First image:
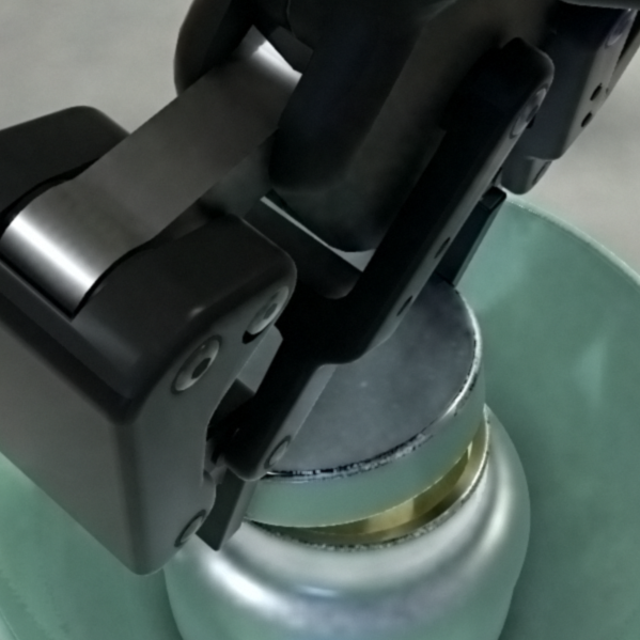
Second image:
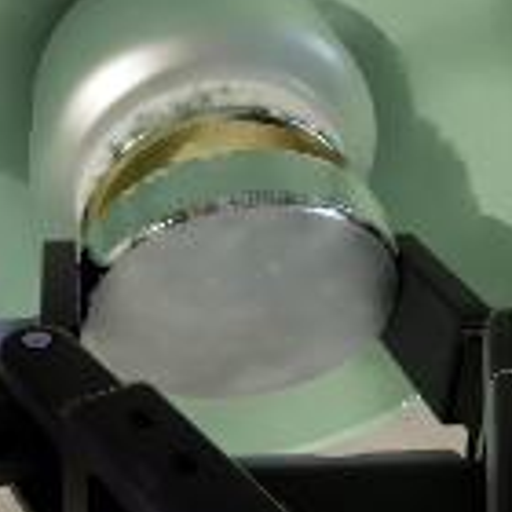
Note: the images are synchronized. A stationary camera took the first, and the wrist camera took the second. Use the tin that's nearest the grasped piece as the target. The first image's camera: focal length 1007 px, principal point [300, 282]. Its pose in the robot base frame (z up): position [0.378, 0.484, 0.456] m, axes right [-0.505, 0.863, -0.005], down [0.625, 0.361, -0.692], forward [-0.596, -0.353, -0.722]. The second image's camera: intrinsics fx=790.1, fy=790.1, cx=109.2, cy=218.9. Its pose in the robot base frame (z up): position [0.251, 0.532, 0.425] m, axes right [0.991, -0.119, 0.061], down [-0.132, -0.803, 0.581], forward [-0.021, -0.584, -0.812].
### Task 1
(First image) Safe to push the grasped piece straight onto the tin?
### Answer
No. Tilt the grasped piece's back end 8° right and 6° toward the camera, pivoting on its leading end. Move the grasped piece 5 mm right and 1 mm toward the camera. Then push it straight on.
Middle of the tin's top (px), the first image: [343, 418]
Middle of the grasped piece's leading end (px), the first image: [320, 394]
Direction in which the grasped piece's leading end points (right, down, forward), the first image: [0.14, 0.76, 0.63]
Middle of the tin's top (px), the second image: [221, 230]
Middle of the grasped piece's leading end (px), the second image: [231, 263]
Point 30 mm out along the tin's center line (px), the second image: [250, 329]
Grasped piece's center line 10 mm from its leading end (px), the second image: [238, 301]
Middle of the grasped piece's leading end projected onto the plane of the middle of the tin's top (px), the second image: [226, 247]
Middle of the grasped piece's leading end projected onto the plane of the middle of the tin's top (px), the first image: [320, 411]
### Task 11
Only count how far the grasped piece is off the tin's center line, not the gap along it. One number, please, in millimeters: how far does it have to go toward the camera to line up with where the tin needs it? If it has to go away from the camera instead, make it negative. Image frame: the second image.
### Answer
+5 mm
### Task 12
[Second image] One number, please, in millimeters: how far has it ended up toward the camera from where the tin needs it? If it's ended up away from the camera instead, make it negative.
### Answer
-5 mm
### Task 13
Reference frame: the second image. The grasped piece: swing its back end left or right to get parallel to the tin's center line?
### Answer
Right
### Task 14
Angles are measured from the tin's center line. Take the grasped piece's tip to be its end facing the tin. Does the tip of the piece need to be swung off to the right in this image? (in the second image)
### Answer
No.
